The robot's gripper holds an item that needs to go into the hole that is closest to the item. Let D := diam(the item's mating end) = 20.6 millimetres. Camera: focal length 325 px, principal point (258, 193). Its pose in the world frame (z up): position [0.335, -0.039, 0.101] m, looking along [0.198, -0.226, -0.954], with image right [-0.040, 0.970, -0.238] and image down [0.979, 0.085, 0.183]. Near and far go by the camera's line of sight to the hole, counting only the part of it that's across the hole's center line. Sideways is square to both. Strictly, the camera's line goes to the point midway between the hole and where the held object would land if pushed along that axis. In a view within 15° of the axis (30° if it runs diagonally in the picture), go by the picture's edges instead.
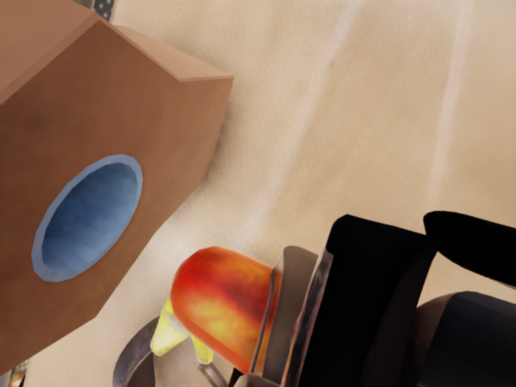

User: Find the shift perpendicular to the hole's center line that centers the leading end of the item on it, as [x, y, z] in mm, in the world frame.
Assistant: [-8.0, 3.3, 11.9]

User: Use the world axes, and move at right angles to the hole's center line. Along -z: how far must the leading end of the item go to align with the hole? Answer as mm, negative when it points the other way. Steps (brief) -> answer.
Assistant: Move toward the bottom of the picture ≈ -0.7 mm, along [0.77, -0.32, 0.55]
Move to the far side ≈ -14.7 mm, along [0.51, -0.21, -0.83]
z: -0.7 × 0.55 + -14.7 × -0.83 = 11.8 mm
=> -11.8

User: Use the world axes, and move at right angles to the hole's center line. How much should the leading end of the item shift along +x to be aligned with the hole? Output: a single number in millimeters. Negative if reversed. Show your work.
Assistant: Move toward the bottom of the picture ≈ -0.7 mm, along [0.77, -0.32, 0.55]
Move to the far side ≈ -14.7 mm, along [0.51, -0.21, -0.83]
x: -0.7 × 0.77 + -14.7 × 0.51 = -8.0 mm
=> -8.0

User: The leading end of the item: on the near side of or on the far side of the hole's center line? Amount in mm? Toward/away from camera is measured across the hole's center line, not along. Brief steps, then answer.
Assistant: Leading end at (181, 270), hole at (96, 217)
Gap along the axis ≈ 15.1 mm
Pushed straight in, it lands at (124, 237)
Its miss has a component of 33.4 px to the far side
Scale that way ≈ 2.27 px/mm
Offset = 33.4 / 2.27 = 14.7 mm
=> 14.7 mm to the far side

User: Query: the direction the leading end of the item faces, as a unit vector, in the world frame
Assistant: [-0.38, -0.92, -0.05]

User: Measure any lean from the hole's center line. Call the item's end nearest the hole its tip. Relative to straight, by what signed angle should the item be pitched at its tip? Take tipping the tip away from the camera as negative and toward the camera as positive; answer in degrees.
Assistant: +3°

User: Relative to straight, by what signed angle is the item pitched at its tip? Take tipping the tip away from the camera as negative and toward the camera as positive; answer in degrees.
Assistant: -3°

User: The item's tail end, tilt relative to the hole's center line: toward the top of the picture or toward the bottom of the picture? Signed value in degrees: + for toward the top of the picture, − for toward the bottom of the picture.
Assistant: -2

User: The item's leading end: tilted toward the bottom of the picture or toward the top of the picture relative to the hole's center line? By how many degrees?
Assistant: 2° up

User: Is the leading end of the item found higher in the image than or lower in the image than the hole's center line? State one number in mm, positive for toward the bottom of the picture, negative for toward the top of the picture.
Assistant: 0.7

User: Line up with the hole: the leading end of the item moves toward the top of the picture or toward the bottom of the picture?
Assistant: Up
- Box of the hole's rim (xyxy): [41, 163, 137, 273]
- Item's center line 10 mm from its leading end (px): (220, 293)
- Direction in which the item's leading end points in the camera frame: [-0.87, -0.46, 0.19]
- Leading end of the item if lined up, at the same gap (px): (166, 257)
